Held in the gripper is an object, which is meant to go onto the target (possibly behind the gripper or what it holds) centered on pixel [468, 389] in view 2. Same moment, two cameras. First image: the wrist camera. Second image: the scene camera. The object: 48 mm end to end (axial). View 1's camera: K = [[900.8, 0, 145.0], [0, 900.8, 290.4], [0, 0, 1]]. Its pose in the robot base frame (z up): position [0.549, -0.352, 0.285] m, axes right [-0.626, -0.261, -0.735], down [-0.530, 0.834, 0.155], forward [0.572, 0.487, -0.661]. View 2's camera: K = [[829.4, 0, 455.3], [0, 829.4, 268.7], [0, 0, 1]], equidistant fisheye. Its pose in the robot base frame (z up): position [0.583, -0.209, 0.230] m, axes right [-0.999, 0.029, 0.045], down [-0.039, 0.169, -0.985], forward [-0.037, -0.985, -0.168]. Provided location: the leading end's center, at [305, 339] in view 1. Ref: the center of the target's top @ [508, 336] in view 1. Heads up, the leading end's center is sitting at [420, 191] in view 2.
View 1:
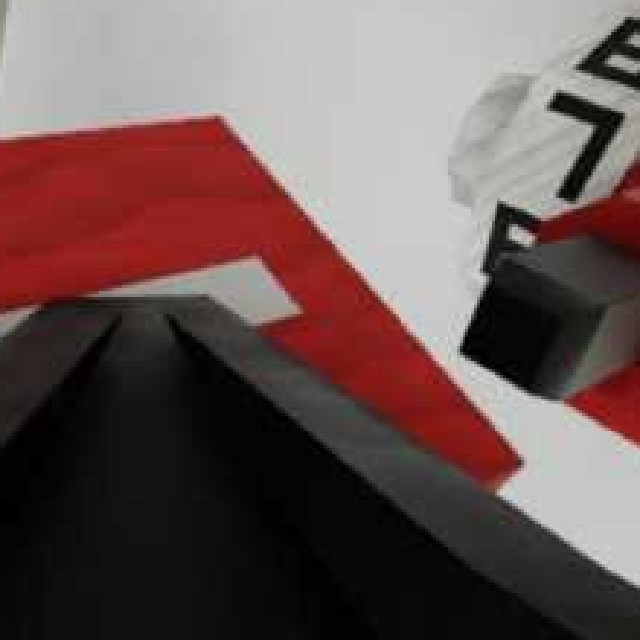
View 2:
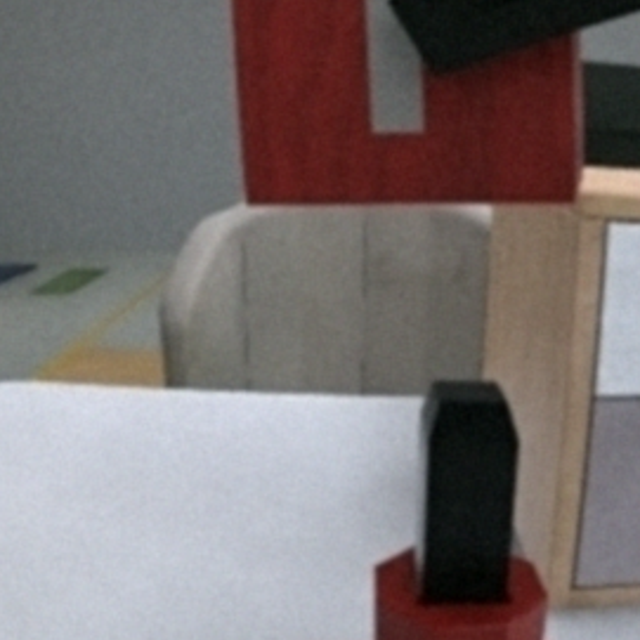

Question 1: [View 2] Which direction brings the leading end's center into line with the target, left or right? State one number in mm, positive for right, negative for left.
7.3

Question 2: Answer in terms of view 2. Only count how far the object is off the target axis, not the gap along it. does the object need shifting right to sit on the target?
yes

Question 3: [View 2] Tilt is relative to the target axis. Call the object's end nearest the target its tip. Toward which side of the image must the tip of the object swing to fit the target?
Left

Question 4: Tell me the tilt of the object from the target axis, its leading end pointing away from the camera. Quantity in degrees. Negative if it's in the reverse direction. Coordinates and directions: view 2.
6

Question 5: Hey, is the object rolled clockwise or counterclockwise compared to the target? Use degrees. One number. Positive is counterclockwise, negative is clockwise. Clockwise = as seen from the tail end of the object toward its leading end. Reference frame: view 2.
-13

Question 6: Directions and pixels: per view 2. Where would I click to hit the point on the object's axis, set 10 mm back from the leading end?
[417, 112]

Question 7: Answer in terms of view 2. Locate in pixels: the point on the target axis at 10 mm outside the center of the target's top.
[472, 315]

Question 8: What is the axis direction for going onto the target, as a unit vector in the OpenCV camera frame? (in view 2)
[-0.04, 0.98, 0.17]

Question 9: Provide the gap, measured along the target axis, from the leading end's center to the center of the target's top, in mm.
25.7

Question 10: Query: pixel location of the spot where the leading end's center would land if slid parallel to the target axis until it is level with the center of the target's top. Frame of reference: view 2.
[413, 386]

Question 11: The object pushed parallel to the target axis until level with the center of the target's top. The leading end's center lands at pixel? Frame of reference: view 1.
[452, 293]
